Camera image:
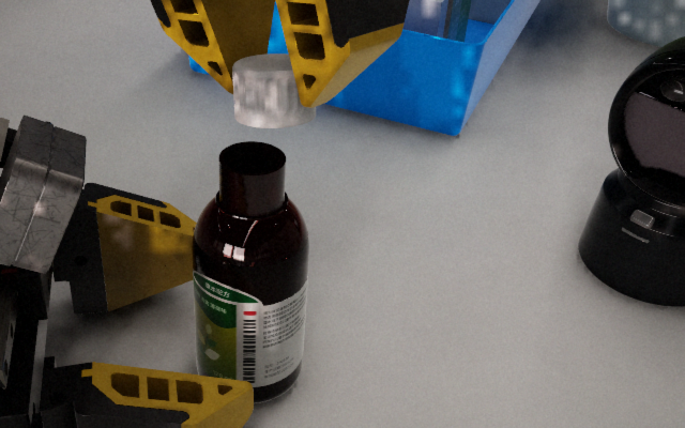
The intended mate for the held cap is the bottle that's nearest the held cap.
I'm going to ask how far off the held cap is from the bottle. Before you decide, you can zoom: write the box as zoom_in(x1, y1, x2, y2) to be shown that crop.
zoom_in(200, 20, 390, 210)
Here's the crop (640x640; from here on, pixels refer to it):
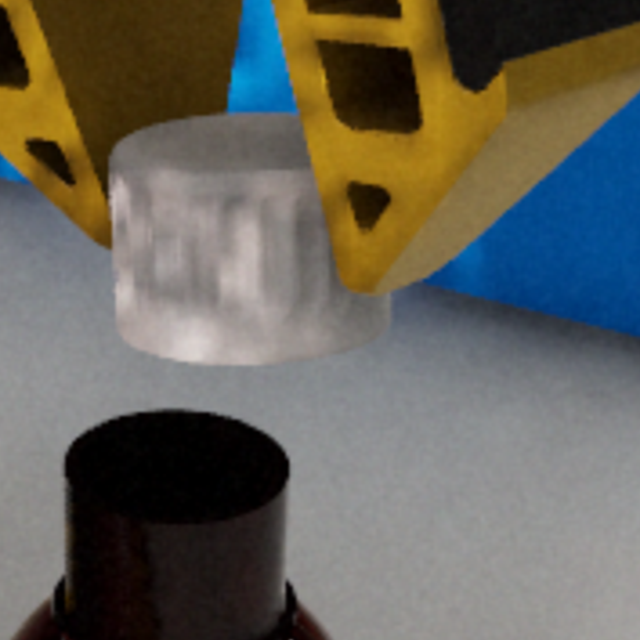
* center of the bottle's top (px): [177, 465]
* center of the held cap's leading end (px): [254, 322]
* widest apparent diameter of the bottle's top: 226 px
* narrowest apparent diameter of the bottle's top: 114 px
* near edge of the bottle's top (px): [174, 525]
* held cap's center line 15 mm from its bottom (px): [249, 187]
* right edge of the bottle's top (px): [291, 468]
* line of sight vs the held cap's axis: 73°
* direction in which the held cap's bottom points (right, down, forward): [0.01, 0.91, 0.41]
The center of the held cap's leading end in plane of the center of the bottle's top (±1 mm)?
no
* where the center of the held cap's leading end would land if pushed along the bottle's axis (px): [249, 481]
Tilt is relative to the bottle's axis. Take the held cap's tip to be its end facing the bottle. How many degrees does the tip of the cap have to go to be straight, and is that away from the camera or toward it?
10°, away from the camera
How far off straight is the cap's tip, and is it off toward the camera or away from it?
10°, toward the camera
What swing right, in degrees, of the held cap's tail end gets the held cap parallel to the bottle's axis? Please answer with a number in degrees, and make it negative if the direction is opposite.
4
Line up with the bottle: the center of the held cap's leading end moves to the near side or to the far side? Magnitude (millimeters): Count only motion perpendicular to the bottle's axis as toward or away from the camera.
3 mm to the far side
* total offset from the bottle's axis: 9 mm
